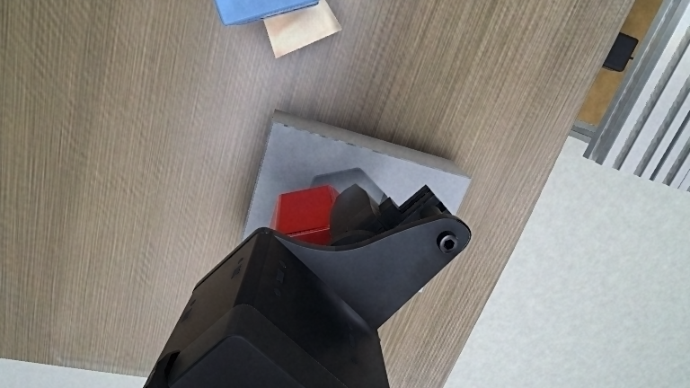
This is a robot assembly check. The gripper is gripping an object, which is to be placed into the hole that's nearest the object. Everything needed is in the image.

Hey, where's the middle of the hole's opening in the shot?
(344,208)

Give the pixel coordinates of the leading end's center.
(314,228)

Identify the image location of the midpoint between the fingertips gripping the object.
(319,245)

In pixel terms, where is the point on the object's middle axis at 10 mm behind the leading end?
(315,239)

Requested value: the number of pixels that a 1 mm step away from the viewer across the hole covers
1.8

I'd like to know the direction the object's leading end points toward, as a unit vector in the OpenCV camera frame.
[-0.11, -0.37, 0.92]

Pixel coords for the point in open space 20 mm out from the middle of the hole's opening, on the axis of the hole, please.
(349,225)

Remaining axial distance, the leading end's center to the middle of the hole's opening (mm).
25 mm

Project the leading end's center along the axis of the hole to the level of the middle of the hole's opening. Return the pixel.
(312,206)

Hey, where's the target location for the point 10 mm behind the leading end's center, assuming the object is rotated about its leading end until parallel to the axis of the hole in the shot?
(315,239)

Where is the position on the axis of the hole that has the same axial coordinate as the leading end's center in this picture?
(350,230)

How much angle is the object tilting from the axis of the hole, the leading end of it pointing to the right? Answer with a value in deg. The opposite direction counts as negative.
0

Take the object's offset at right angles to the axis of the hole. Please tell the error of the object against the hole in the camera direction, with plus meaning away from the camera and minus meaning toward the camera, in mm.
-4 mm
